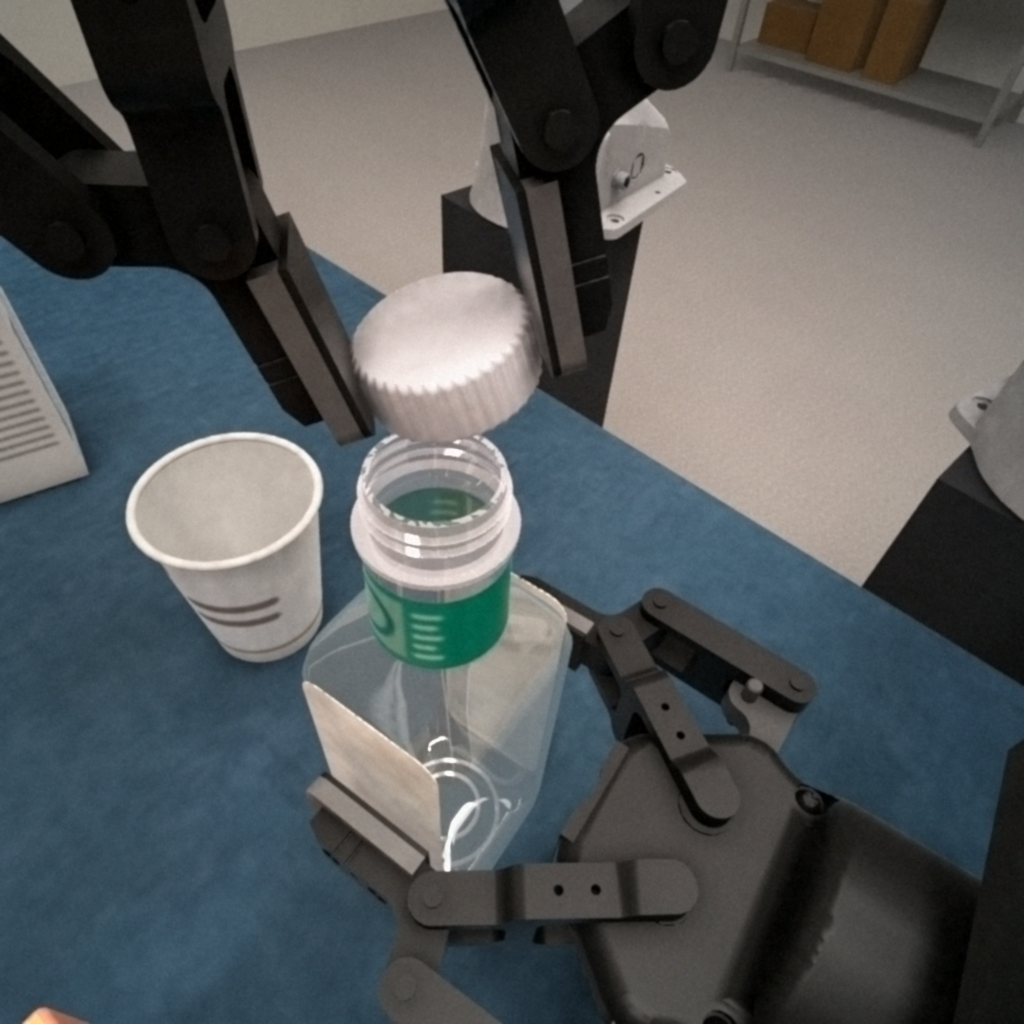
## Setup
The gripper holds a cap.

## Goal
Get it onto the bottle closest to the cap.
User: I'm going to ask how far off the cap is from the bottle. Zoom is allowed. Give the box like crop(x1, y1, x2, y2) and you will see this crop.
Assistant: crop(240, 260, 630, 650)
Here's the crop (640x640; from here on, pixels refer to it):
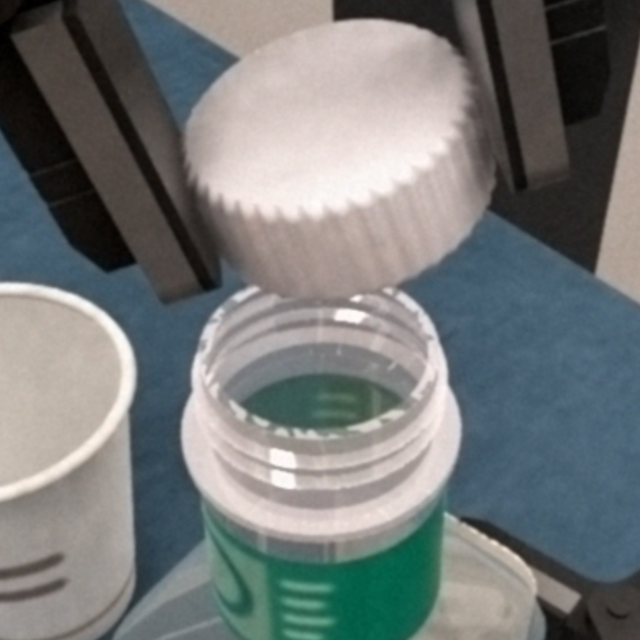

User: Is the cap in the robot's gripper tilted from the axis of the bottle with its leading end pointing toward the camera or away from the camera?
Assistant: Away

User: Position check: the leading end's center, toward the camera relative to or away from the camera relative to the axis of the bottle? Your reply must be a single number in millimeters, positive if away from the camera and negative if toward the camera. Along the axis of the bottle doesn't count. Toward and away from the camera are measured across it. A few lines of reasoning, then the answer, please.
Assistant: Leading end at (353, 195), bottle at (319, 348)
Gap along the axis ≈ 13.1 mm
Pushed straight on, it lands at (353, 274)
Its miss has a component of 73.6 px away from the camera
Scale that way ≈ 5.22 px/mm
Offset = 73.6 / 5.22 = 14.1 mm
=> 14.1

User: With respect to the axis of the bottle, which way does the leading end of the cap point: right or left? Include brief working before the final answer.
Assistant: Leading end at (353, 195)
10 mm back along its center line: (331, 133)
If it were straight, that would be at (352, 127)
The difference has a component of 21.5 px left
At about 8.38 px/mm, that's 21.5 / 8.38 = 2.6 mm
Its upper end leans asin(2.6 / 10) = 15° that way, so its leading end points right
=> Right

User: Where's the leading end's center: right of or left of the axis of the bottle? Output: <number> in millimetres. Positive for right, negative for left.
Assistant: 4.6
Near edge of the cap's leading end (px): (359, 300)
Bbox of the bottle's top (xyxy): [199, 270, 439, 438]
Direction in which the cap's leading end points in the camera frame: [0.20, 0.60, 0.78]
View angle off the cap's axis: 51°
